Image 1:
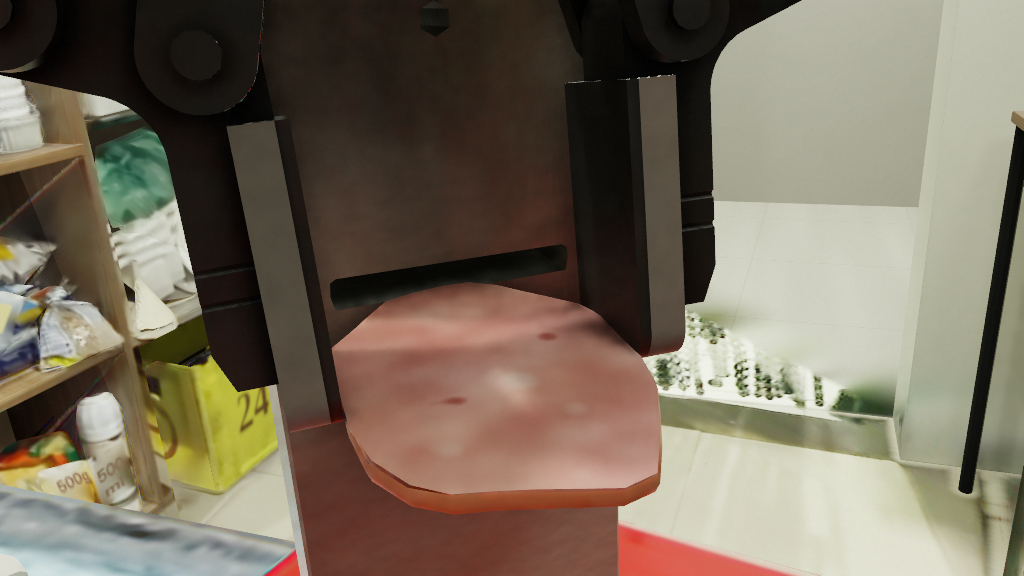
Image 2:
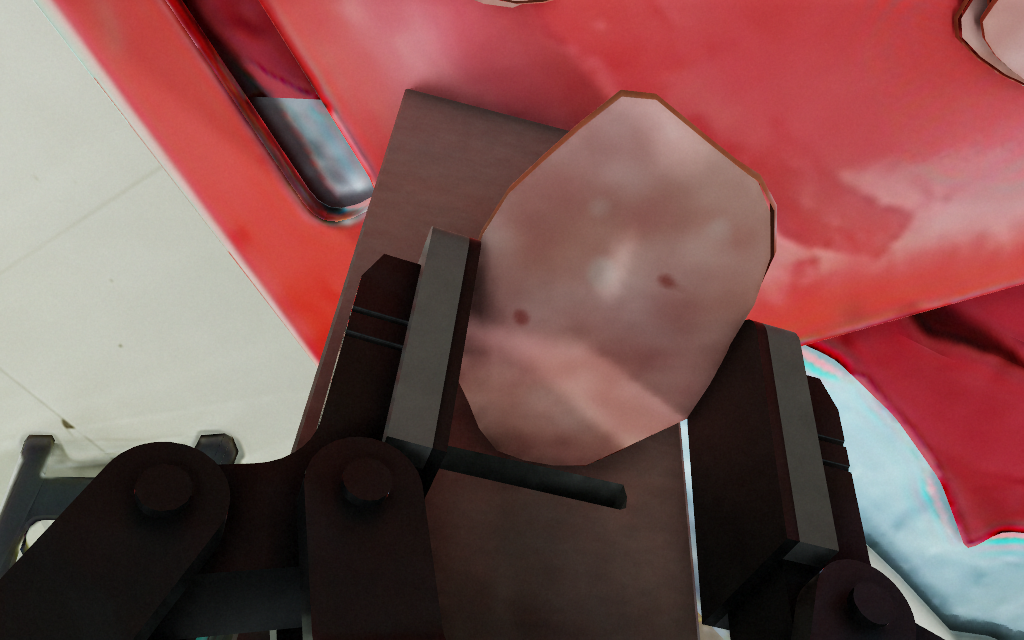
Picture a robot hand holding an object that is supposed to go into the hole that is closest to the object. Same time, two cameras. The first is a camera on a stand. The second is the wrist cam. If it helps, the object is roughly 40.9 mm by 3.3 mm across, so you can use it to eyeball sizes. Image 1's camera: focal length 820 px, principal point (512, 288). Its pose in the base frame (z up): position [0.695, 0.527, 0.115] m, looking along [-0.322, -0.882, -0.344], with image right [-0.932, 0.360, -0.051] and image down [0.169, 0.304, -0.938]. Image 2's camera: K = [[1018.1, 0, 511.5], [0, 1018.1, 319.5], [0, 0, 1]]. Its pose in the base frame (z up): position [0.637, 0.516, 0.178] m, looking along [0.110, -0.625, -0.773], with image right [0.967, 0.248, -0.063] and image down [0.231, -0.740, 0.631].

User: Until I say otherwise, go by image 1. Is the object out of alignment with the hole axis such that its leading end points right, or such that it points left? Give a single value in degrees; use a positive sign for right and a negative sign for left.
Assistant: 0
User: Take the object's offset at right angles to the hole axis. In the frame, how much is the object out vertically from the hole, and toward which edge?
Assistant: 2.3 mm, toward the bottom edge
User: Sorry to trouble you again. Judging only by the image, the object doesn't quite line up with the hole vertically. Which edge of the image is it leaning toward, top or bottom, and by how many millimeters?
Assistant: Bottom, 2.3 mm
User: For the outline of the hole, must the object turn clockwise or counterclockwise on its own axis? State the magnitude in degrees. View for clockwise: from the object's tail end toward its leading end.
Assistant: clockwise, 3°
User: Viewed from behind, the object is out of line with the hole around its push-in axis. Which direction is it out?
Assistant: Counterclockwise
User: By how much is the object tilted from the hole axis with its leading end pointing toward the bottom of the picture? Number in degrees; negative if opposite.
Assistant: -1
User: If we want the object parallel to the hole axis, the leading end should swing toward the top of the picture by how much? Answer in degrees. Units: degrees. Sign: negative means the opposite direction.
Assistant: -1
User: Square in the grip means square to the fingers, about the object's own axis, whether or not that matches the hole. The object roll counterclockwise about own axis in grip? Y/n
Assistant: yes
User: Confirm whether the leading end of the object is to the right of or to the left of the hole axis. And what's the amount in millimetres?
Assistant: left, 6.1 mm
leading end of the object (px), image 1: (424, 295)
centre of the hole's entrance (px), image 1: (454, 274)
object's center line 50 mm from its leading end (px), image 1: (538, 437)
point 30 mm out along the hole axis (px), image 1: (518, 336)
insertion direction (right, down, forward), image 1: [-0.36, -0.30, 0.88]
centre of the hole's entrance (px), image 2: (497, 469)
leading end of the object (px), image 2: (539, 460)
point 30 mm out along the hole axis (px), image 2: (548, 330)
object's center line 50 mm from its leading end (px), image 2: (643, 201)
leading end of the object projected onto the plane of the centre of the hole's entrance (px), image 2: (535, 468)
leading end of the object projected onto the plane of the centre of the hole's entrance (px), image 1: (421, 291)
